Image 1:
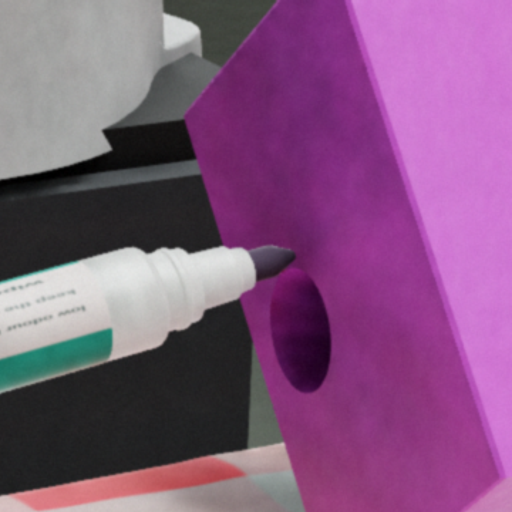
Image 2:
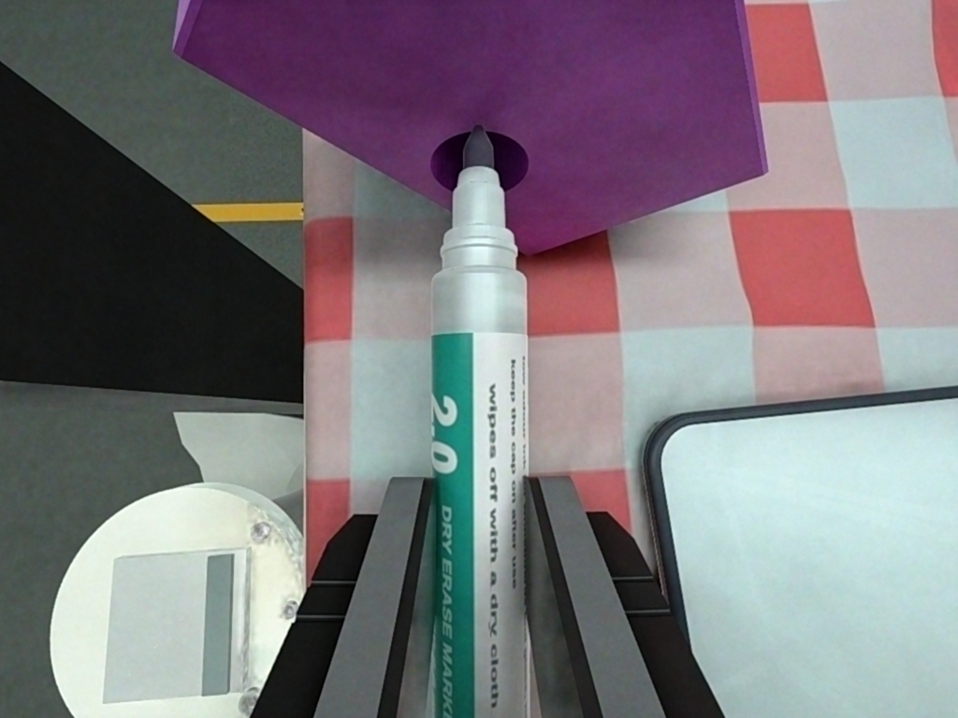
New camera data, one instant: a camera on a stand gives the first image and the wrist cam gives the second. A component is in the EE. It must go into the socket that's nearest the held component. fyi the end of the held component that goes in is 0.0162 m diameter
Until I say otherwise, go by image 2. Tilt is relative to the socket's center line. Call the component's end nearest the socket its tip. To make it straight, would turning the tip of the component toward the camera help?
No

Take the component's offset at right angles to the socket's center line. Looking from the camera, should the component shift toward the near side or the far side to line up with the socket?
Far side

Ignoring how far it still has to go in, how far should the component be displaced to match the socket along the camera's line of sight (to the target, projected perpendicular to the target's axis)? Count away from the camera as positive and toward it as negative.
+13 mm
